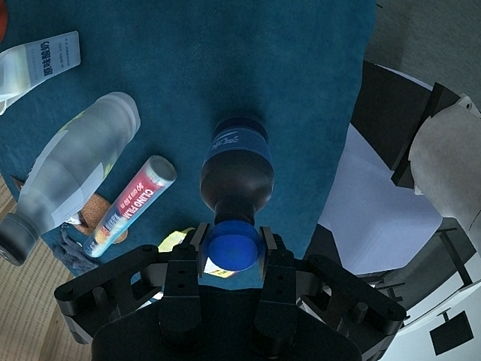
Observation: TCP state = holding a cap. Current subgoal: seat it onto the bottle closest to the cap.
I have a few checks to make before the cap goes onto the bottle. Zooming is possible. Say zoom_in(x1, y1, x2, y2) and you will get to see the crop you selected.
zoom_in(180, 180, 280, 280)
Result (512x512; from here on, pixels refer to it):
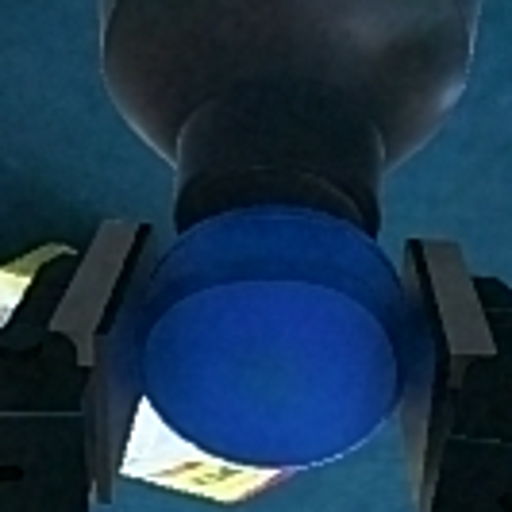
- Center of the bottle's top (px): [276, 234]
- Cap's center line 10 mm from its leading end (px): [273, 353]
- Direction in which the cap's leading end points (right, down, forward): [0.00, -0.29, 0.96]
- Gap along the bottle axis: 8 mm
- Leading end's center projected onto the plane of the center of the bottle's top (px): [276, 266]
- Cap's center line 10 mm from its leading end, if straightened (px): [272, 374]

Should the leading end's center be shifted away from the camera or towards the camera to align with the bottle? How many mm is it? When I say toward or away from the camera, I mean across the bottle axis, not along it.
7 mm towards

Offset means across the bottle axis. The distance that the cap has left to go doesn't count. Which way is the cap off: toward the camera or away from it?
Away from the camera, 7 mm.

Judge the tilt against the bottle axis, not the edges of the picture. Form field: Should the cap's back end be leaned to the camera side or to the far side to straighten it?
The back end should be leaned 22° to the far side.

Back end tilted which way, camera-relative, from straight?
Toward the camera.
